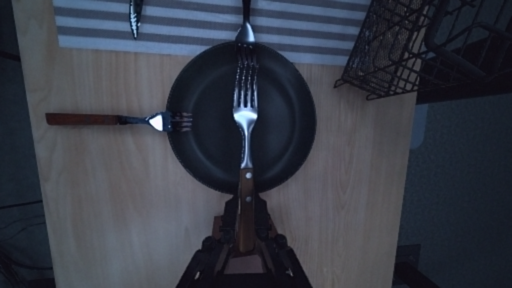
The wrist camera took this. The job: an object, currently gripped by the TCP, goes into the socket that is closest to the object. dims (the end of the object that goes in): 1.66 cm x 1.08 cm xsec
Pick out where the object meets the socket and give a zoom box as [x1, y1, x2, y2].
[200, 188, 300, 288]
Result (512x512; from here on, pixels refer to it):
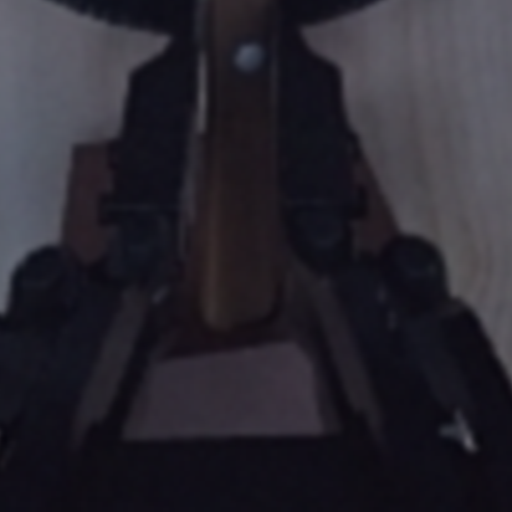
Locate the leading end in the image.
[236, 308]
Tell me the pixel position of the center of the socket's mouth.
[243, 302]
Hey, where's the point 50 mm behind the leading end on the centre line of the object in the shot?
[237, 105]
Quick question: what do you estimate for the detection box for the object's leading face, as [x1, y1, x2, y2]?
[200, 286, 272, 331]
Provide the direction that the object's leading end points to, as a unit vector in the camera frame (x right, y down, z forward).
[-0.01, 0.99, 0.12]
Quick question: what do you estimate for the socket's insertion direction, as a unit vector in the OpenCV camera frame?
[-0.01, 0.99, 0.11]
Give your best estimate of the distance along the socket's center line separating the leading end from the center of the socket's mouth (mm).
1.2 mm
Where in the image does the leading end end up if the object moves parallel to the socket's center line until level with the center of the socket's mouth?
[236, 312]
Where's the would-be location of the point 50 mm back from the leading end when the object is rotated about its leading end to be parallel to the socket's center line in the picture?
[237, 104]
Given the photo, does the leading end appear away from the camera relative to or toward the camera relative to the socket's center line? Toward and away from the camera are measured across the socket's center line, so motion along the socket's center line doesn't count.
toward
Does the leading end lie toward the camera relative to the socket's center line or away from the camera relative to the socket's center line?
toward
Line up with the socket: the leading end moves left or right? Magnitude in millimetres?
right, 1.6 mm
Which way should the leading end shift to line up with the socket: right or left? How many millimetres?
right, 1.6 mm
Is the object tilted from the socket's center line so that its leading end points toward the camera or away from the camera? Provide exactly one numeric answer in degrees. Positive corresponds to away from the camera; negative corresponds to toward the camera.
0
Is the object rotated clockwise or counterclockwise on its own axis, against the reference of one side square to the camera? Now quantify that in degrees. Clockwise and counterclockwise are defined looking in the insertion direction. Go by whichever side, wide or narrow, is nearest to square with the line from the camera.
counterclockwise, 13°
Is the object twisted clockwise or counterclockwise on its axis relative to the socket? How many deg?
counterclockwise, 6°
